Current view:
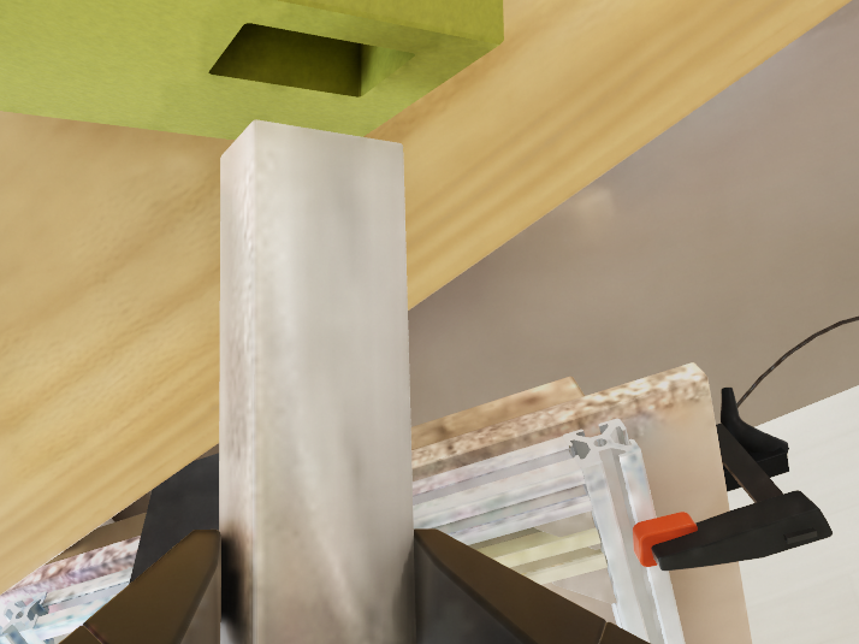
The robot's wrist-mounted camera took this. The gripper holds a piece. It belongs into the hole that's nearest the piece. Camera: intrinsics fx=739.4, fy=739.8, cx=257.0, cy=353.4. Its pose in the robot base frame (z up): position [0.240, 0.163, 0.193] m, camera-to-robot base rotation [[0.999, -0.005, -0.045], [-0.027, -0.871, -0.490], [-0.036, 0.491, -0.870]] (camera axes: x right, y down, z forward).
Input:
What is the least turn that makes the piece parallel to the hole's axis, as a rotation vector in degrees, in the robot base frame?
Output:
[4, 0, 0]
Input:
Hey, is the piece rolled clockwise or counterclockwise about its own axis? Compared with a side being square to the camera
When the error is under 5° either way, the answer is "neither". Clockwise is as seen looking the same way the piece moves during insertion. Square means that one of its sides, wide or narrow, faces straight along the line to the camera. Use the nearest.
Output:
clockwise
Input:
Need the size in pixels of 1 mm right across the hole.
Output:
6.6
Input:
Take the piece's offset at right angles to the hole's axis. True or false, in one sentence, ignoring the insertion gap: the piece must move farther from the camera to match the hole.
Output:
False, it must not move farther from the camera.
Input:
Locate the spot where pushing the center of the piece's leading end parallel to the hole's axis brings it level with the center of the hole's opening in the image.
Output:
(309, 71)
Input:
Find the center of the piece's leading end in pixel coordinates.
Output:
(310, 148)
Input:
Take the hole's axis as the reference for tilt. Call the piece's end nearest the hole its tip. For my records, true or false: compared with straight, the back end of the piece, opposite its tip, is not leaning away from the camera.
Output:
True
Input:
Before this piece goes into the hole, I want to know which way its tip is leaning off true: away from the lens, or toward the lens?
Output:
Away from the lens
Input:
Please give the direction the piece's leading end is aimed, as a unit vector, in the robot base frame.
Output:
[0.00, 0.81, -0.59]
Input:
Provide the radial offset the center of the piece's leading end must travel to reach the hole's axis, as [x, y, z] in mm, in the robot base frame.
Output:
[-0.1, 1.4, 2.2]
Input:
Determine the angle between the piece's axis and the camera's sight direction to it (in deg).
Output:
68°
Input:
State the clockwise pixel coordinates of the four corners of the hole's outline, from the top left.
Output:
(244, 21), (417, 53), (361, 97), (207, 73)
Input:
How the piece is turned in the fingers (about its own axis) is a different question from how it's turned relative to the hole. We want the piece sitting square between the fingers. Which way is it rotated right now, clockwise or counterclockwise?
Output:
Right now it's rotated clockwise, by 20°.
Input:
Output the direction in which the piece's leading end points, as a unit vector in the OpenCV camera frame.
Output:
[0.00, -0.99, 0.12]
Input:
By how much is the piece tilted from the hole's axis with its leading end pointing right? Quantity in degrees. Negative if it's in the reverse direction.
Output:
0
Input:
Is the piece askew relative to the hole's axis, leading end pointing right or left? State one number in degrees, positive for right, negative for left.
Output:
0
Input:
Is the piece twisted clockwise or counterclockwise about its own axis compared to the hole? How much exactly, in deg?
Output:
0°
